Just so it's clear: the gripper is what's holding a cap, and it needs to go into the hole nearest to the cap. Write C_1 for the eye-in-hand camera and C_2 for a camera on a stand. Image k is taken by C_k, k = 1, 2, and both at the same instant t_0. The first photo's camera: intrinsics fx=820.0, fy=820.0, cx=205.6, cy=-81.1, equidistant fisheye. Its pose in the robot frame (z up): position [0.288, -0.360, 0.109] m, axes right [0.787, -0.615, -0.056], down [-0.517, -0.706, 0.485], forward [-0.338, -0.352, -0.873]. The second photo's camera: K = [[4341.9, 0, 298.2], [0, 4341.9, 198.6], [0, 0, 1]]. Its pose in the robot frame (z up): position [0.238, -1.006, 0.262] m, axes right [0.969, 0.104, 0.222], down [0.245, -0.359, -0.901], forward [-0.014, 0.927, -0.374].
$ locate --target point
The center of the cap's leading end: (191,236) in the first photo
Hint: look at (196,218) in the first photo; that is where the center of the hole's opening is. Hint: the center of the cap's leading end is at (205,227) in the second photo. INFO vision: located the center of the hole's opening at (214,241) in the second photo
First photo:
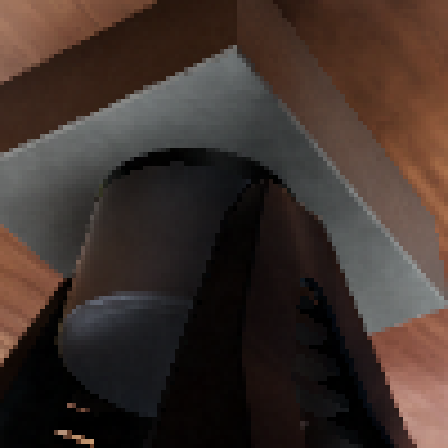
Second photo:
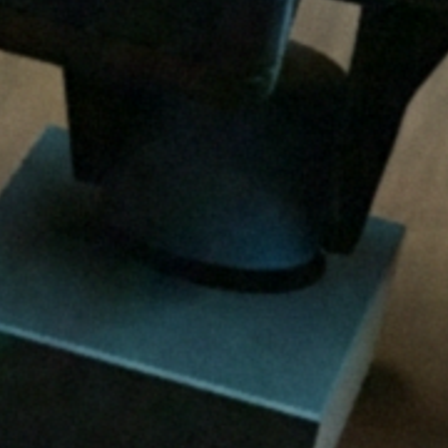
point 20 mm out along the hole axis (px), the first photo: (187,321)
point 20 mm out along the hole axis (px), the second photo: (245,114)
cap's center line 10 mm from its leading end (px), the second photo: (220,161)
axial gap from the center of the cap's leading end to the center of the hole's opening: 2.3 mm
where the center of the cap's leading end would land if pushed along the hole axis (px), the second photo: (201,241)
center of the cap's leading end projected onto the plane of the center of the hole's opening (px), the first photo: (192,226)
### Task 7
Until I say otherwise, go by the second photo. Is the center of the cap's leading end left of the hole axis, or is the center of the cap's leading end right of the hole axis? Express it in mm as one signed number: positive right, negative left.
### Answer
-1.8
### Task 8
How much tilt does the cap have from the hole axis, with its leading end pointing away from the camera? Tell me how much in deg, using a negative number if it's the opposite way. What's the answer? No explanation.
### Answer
-5
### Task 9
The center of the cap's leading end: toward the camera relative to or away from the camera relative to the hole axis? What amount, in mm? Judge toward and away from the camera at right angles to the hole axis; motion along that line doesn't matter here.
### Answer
1.0 mm toward
